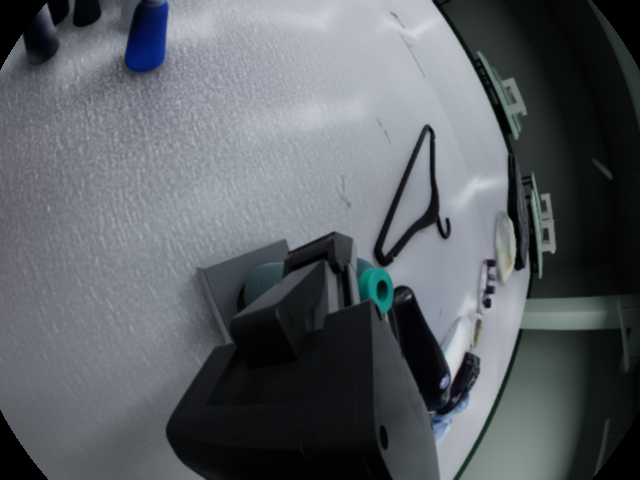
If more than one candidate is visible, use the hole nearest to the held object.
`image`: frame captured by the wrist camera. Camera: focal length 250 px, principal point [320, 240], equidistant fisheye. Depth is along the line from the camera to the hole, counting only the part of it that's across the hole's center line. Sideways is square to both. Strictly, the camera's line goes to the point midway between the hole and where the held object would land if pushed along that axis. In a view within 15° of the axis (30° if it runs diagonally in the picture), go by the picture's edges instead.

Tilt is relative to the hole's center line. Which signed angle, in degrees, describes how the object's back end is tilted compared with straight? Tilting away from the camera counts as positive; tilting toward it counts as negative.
+6°

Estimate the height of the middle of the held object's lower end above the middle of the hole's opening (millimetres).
10.1

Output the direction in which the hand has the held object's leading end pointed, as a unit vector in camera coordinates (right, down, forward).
[-0.69, 0.18, 0.70]

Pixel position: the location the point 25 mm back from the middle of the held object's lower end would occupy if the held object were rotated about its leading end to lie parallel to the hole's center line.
[283, 298]

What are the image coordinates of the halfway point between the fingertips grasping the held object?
[352, 282]

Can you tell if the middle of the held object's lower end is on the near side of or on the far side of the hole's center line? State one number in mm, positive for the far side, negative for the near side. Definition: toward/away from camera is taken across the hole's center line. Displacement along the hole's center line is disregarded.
-4.2

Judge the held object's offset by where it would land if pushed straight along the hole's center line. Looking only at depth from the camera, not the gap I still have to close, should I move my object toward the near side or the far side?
Toward the far side.

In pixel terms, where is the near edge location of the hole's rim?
[238, 296]

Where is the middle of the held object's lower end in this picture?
[270, 294]

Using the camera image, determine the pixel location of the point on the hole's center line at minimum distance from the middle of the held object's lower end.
[272, 306]

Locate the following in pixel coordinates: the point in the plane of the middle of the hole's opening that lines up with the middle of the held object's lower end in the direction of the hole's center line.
[266, 293]

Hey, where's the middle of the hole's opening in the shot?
[267, 304]

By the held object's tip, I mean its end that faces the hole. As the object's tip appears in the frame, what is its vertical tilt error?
Tip tilted down
